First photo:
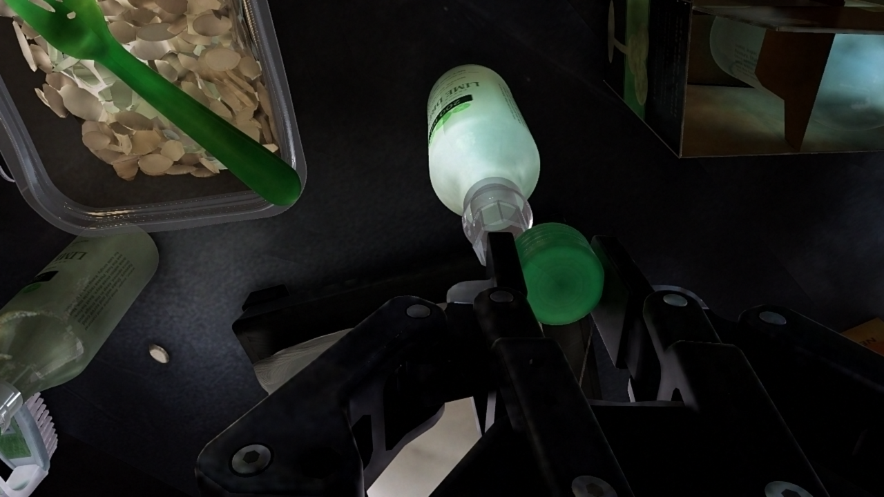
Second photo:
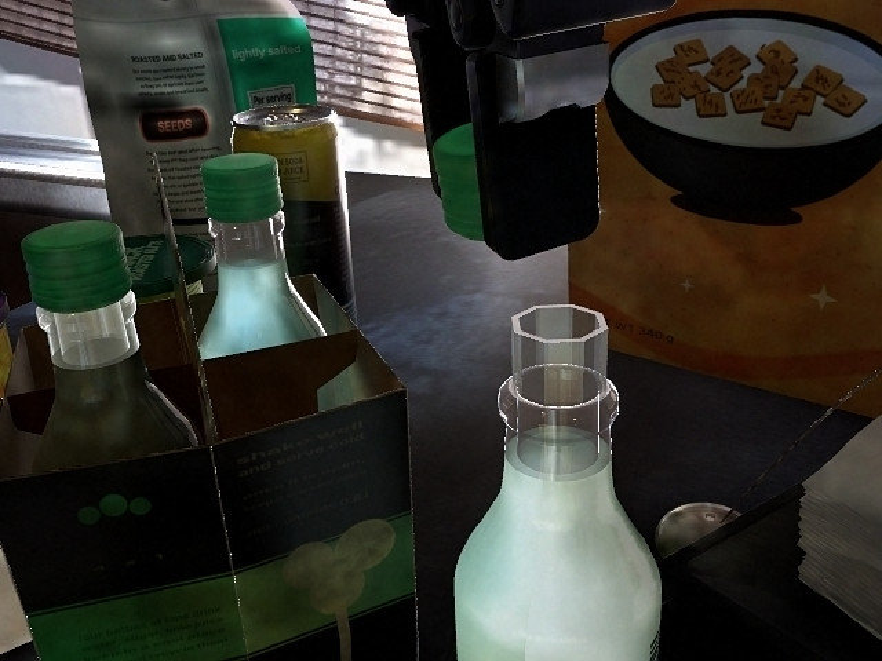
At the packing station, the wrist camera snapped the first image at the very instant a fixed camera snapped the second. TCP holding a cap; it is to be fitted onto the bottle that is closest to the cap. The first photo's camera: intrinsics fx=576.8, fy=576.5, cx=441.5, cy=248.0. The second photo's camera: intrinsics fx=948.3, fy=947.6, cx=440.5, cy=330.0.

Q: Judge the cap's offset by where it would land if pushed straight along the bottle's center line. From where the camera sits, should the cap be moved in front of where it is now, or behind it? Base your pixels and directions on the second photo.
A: in front

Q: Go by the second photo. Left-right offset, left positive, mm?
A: 10.2 mm

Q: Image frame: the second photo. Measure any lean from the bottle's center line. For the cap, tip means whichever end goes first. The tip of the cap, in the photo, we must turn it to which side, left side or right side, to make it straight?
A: left

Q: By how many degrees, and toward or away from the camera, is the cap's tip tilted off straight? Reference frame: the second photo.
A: 6 degrees, away from the camera.

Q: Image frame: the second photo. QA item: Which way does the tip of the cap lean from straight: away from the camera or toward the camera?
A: The tip leans 6° away from the camera.

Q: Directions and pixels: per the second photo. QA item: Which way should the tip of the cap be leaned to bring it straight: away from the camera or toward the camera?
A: The tip should be leaned 6° toward the camera.
